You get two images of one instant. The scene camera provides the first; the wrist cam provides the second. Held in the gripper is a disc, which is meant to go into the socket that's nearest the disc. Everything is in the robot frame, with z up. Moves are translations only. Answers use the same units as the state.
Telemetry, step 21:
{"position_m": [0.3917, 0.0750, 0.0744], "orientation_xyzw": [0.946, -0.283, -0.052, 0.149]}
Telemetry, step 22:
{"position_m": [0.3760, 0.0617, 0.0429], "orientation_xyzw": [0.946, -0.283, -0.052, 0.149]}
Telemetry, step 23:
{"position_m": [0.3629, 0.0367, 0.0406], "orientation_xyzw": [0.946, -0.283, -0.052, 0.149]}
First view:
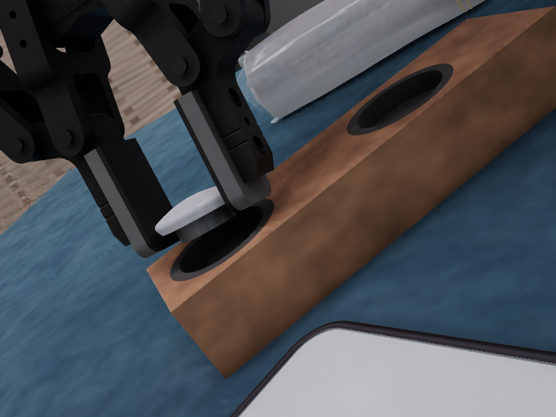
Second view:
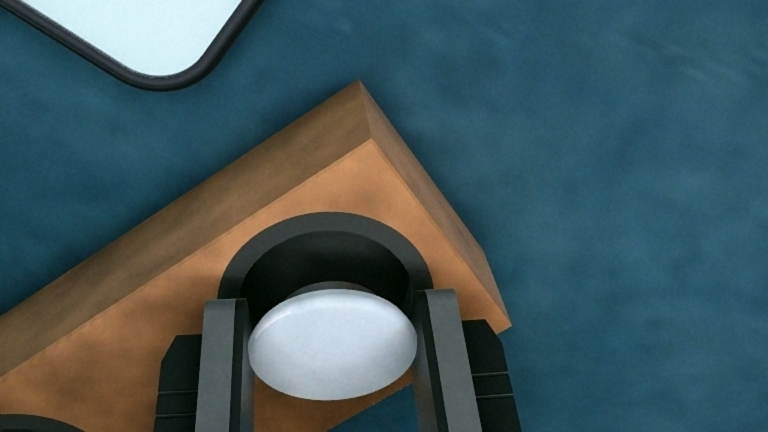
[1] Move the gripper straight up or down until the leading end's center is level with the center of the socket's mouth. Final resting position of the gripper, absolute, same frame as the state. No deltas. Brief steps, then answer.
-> Now at [0.3629, 0.0367, 0.0406]
Move by [0.0000, 0.0000, -0.0053]
x: 0.3629 + 0.0000 = 0.3629
y: 0.0367 + 0.0000 = 0.0367
z: 0.0406 - 0.0053 = 0.0353
=> [0.3629, 0.0367, 0.0353]
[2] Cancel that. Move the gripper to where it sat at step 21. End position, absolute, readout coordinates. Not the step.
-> [0.3917, 0.0750, 0.0744]
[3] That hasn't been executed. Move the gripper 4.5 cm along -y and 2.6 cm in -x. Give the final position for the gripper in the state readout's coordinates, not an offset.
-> [0.3369, -0.0083, 0.0406]
